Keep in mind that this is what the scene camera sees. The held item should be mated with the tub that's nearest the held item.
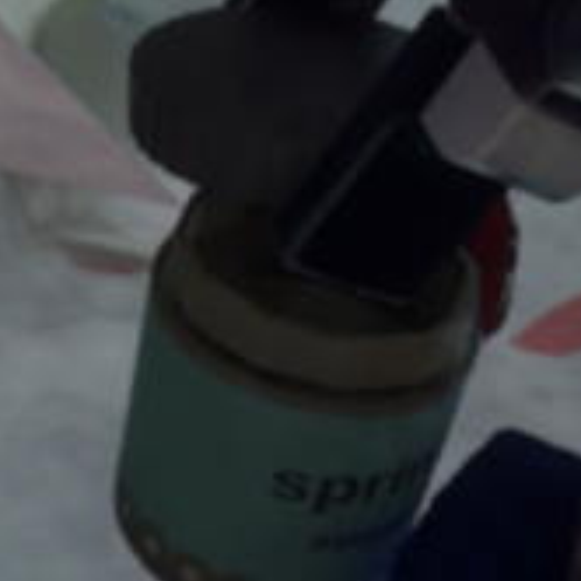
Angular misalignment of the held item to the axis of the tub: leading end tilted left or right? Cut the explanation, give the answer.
right
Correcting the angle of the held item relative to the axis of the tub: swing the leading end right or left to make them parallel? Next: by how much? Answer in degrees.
left, 6.5°
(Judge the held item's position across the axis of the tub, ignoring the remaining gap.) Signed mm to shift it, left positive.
-9.0 mm
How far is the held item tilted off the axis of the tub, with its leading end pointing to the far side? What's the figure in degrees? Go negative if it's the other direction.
2.7
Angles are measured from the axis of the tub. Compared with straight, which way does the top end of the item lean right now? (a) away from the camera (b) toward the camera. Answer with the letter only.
b
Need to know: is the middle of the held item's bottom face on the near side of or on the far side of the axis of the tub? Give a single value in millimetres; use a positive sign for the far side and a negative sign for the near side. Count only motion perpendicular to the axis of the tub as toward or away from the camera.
18.8
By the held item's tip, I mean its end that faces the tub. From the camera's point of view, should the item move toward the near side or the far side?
Toward the near side.
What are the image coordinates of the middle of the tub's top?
[329, 247]
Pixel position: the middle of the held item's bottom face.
[293, 125]
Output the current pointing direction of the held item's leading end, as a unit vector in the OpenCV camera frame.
[-0.06, 0.84, 0.54]
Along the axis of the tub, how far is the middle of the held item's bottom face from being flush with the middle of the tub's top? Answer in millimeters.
7.9 mm
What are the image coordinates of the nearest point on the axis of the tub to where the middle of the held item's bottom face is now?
[342, 197]
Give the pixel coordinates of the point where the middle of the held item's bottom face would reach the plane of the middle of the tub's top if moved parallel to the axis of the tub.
[282, 172]
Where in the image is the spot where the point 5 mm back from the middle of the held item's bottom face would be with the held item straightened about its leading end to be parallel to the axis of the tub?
[301, 94]
